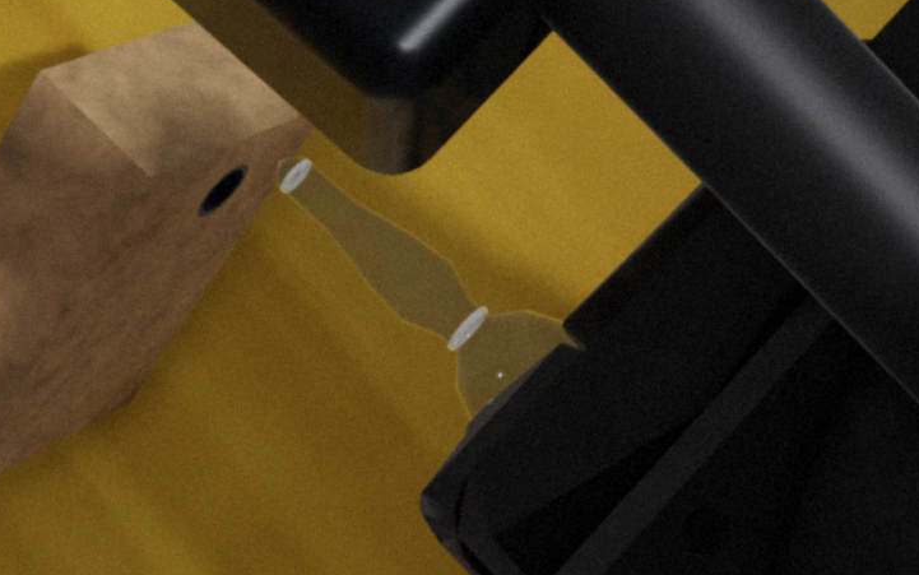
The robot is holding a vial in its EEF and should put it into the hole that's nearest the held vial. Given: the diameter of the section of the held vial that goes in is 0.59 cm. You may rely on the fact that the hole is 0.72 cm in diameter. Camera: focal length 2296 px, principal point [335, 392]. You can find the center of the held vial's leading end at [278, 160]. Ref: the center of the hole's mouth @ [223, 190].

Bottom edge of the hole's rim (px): [203, 211]
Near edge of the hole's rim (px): [217, 185]
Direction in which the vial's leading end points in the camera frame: [-0.73, -0.66, 0.19]

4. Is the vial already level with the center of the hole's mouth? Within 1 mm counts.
No
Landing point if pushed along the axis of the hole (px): [255, 138]

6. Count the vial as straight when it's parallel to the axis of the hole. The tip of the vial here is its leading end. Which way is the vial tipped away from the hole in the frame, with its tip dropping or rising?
dropping

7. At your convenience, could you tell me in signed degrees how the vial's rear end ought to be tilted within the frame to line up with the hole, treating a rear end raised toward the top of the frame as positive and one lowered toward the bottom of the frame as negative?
-1.8°

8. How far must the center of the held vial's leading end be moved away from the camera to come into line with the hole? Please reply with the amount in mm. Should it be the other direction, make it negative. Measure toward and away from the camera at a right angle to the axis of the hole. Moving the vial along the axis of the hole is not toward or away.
+5.6

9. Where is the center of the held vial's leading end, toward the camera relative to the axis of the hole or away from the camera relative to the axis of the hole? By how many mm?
5.6 mm toward
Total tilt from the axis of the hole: 1.8°
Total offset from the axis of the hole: 9.4 mm
